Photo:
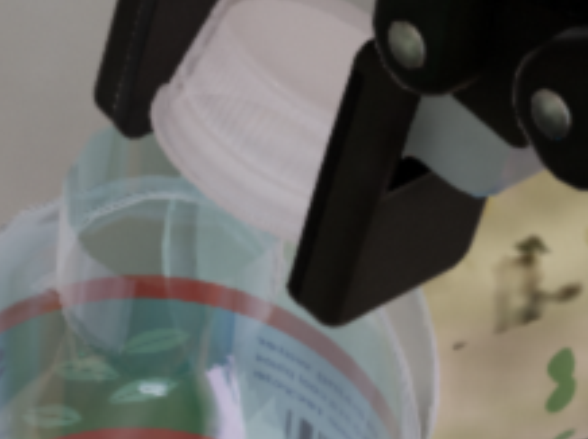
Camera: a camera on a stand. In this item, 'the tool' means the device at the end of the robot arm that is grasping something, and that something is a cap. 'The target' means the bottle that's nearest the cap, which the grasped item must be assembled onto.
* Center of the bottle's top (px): [174, 196]
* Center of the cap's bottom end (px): [271, 164]
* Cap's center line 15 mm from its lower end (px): [337, 53]
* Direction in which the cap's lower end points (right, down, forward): [-0.40, 0.75, 0.52]
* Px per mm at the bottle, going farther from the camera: 7.3
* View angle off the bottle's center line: 37 degrees
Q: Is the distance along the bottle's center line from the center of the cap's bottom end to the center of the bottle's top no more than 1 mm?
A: No
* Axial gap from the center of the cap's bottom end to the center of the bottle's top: 14.1 mm
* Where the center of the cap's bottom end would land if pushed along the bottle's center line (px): [264, 243]
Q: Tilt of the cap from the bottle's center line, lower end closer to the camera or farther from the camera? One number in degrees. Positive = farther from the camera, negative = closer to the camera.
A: -23
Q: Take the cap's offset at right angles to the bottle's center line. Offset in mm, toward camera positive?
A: 5.4 mm
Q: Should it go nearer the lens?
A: No
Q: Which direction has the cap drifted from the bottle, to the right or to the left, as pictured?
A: It has drifted to the right.
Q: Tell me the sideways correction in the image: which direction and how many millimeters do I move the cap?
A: Left, 10.0 mm
